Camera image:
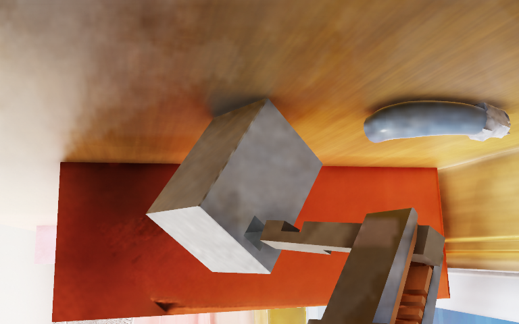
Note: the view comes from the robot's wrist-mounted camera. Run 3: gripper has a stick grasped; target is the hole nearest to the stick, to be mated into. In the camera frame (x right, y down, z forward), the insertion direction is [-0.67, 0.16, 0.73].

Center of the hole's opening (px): [257, 233]
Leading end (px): [271, 234]
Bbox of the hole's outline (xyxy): [243, 215, 270, 251]
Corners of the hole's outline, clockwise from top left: [254, 215], [270, 231], [260, 251], [243, 235]
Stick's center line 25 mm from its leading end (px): [314, 237]
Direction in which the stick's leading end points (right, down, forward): [-0.62, 0.08, 0.78]
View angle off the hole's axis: 41.5°
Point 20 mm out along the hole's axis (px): [290, 231]
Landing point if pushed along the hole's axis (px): [257, 235]
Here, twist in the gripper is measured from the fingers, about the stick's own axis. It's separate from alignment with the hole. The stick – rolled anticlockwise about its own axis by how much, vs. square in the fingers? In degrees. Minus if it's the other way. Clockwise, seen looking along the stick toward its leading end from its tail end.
16.8
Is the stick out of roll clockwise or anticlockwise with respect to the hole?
Anticlockwise
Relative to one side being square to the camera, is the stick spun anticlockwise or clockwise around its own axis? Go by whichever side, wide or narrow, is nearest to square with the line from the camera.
Clockwise
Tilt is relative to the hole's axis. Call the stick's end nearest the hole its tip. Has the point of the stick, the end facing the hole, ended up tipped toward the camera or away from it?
Away from it
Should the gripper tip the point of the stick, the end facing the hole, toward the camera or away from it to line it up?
Toward the camera
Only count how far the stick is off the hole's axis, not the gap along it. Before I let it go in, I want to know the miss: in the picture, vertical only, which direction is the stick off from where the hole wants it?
Down
